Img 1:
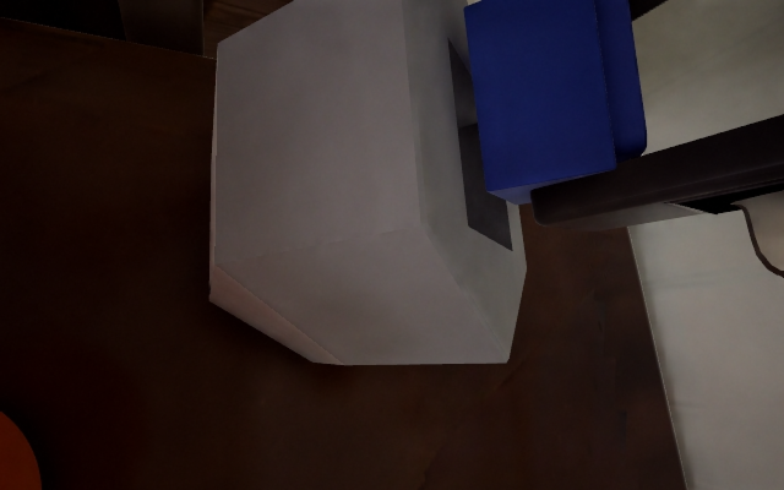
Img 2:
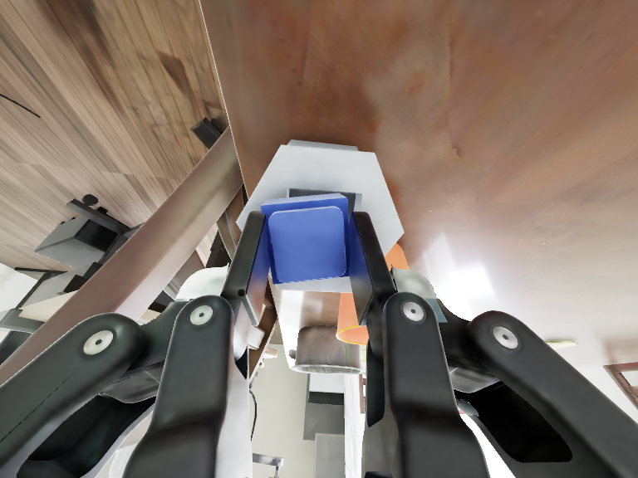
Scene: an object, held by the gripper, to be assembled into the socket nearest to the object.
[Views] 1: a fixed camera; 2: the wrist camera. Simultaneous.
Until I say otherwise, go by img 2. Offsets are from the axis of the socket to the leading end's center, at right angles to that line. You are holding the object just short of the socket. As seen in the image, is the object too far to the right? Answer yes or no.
No
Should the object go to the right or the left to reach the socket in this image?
The right
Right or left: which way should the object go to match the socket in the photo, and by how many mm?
Right, 6.9 mm
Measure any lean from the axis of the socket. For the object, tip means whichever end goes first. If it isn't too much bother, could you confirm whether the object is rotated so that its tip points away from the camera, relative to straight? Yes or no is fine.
Yes
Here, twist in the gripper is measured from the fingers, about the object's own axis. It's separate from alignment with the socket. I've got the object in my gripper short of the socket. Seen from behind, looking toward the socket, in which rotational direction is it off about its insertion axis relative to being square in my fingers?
Counter-clockwise
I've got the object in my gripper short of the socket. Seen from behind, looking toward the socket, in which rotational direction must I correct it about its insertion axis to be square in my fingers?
Clockwise
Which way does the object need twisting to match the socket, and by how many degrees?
Clockwise, 9°
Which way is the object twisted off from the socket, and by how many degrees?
Counterclockwise, 9°
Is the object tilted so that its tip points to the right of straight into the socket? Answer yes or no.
no
